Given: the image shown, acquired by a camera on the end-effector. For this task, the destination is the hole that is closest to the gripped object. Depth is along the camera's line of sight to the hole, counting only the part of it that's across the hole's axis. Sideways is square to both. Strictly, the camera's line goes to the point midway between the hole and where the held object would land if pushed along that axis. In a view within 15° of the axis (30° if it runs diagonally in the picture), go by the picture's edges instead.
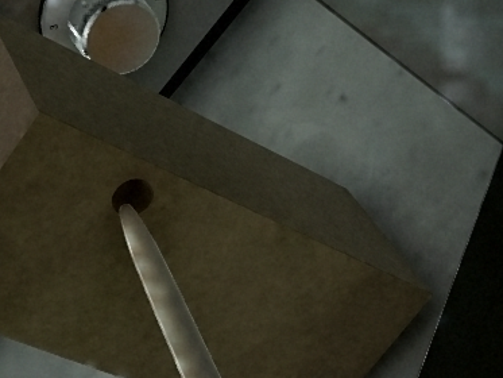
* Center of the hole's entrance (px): [132, 197]
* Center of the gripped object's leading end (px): [124, 207]
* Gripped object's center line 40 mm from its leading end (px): [182, 336]
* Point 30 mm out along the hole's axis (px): [186, 291]
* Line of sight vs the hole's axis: 39 degrees
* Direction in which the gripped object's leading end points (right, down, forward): [-0.23, -0.46, 0.86]
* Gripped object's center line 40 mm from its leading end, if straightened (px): [198, 340]
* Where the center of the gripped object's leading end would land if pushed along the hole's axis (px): [122, 204]

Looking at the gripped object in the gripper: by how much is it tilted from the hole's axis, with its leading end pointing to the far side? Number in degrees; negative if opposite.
4

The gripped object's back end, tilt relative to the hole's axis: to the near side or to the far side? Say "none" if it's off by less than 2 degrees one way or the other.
Near side

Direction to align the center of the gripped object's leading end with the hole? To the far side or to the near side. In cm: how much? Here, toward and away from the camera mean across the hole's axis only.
Near side, 0.02 cm

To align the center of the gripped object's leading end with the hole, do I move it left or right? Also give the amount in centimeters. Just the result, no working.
Right, 0.23 cm

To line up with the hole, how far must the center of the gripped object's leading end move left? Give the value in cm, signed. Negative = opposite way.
-0.23

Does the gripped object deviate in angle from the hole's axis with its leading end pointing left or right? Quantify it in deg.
Right, 3 degrees
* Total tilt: 5 degrees
